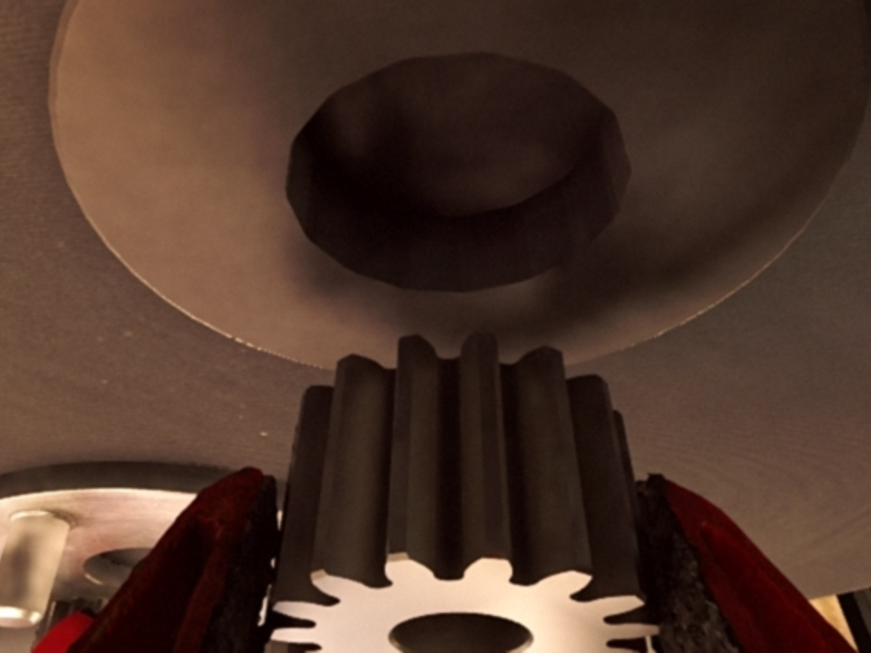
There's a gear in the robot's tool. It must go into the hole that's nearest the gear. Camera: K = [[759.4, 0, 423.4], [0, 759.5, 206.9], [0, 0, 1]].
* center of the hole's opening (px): (457, 192)
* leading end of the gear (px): (457, 429)
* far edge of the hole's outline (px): (462, 292)
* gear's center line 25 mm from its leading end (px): (460, 636)
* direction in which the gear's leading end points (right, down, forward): [0.02, -0.68, 0.74]
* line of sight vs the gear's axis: 59 degrees
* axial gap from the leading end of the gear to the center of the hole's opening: 21.3 mm
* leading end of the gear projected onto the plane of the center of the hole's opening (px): (450, 297)
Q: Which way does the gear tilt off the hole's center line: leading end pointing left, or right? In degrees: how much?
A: right, 2 degrees
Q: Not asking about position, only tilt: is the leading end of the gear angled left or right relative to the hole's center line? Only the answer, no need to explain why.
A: right
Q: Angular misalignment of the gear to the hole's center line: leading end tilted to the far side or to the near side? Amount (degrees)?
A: far side, 5 degrees
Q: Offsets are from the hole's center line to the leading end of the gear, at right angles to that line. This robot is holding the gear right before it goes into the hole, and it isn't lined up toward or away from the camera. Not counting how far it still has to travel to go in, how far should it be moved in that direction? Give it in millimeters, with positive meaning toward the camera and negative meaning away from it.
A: +23.1 mm
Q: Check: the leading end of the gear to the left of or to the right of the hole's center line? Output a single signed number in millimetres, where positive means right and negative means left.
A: -1.8
